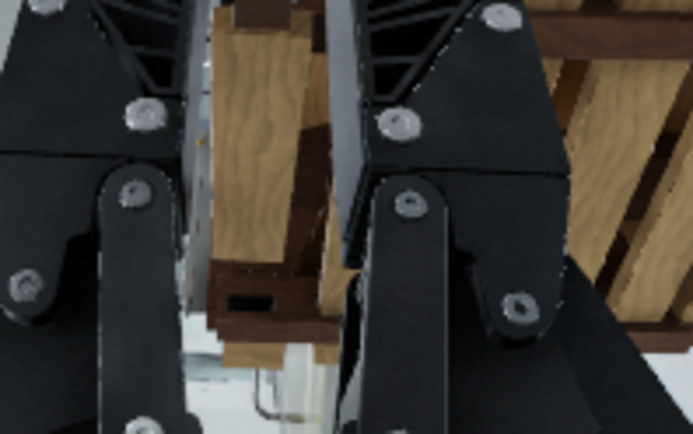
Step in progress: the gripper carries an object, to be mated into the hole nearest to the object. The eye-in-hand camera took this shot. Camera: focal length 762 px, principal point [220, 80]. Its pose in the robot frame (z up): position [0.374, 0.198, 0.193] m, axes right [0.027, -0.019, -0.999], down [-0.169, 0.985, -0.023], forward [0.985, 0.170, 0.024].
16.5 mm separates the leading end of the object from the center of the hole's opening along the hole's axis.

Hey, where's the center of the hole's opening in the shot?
[251, 303]
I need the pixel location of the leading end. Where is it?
[247, 264]
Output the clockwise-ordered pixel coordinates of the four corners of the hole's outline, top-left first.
[230, 295], [273, 297], [273, 311], [229, 309]
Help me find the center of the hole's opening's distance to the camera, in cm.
26.8 cm
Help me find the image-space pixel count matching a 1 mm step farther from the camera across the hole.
2.4
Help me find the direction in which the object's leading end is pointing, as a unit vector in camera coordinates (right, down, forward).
[0.00, 0.66, 0.76]
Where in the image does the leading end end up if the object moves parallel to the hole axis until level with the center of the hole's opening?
[245, 296]
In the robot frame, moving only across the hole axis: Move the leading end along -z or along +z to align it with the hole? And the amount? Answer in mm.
-z, 1.9 mm
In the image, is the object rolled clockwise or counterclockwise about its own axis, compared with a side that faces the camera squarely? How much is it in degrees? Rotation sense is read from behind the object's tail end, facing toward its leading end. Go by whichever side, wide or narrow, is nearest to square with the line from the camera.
Unclear from this view: somewhere between 20.0 degrees clockwise and 9.0 degrees counterclockwise. I'd look again from closer, or from another side.
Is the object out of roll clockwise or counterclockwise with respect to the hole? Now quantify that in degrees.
Unclear from this view: probably between 11.0 degrees clockwise and 18.0 degrees counterclockwise. I'd look again from closer, or from another side.
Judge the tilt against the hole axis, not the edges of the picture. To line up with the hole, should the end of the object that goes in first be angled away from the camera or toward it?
toward
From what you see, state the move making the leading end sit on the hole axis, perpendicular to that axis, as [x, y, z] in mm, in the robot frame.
[-2.4, 1.1, -1.9]
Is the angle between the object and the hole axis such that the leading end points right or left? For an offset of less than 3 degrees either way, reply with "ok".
ok
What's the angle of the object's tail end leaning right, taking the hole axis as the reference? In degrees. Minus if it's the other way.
0.6
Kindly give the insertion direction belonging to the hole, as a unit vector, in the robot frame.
[0.43, 0.90, 0.00]
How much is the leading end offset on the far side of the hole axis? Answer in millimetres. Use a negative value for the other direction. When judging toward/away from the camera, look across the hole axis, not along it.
2.6
